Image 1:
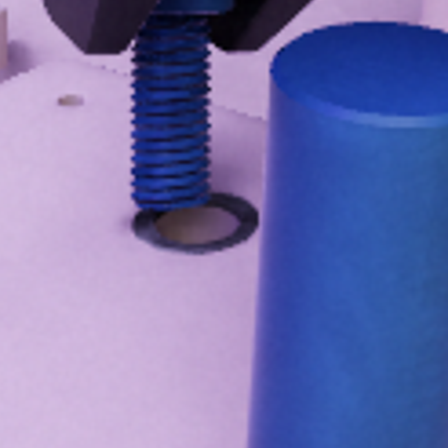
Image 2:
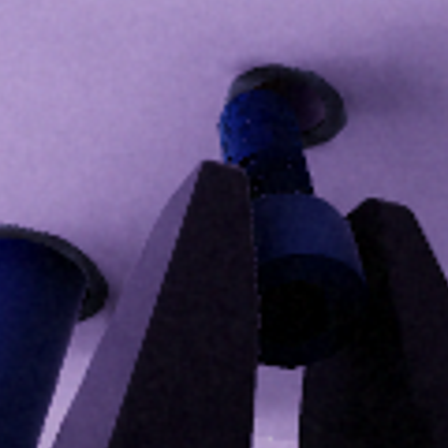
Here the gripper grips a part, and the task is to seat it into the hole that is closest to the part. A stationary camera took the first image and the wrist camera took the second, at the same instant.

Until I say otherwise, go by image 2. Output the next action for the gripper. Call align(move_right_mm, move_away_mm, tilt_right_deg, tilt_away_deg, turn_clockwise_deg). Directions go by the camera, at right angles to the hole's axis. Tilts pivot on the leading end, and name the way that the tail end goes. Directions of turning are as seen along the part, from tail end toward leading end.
align(2.8, 1.3, -13, 14, 0)
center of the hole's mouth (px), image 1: (197, 221)
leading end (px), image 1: (170, 201)
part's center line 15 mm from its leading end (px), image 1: (170, 59)
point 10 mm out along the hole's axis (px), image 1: (201, 138)
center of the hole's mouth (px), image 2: (284, 109)
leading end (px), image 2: (256, 118)
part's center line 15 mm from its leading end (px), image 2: (274, 210)
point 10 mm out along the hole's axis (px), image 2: (273, 180)
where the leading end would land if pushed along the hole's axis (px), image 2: (260, 96)
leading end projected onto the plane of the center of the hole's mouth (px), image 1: (169, 228)
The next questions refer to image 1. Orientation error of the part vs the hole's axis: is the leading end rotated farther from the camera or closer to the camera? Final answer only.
closer
